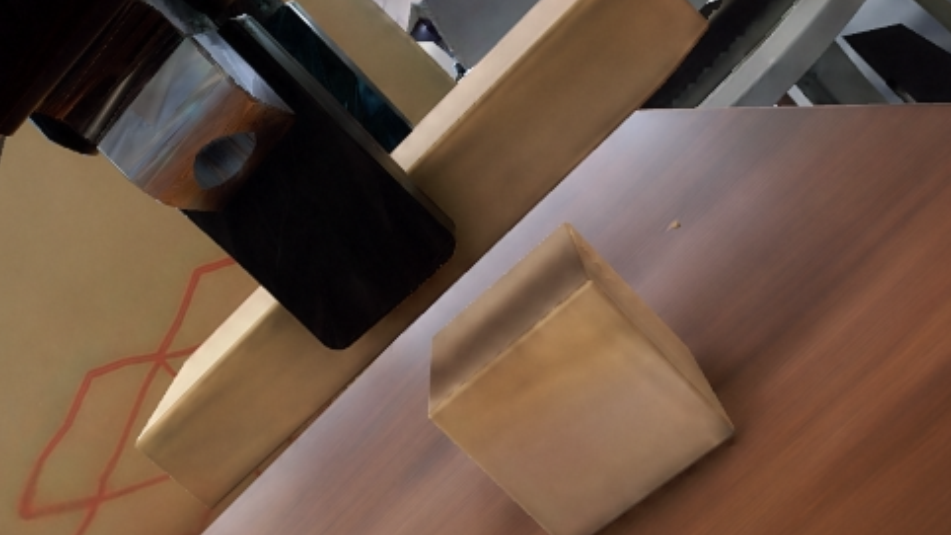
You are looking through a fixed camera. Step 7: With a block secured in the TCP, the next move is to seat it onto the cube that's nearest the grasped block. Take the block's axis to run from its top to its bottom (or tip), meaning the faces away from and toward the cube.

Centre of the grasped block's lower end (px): (436, 269)
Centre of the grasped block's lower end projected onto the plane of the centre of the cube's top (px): (491, 324)
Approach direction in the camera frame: [0.72, 0.68, 0.16]
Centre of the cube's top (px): (499, 312)
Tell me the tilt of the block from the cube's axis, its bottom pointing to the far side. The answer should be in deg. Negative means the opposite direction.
0
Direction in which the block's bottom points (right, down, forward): [0.73, 0.67, 0.16]
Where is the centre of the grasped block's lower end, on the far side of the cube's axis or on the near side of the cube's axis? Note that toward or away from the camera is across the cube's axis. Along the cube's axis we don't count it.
Near side
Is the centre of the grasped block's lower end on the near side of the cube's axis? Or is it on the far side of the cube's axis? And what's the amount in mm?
1.6 mm to the near side
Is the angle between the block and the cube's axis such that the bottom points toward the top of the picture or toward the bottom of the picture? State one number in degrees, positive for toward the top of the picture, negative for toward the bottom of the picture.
1
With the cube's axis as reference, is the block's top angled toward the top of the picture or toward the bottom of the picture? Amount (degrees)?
1° down
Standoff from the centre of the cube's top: 11.4 mm
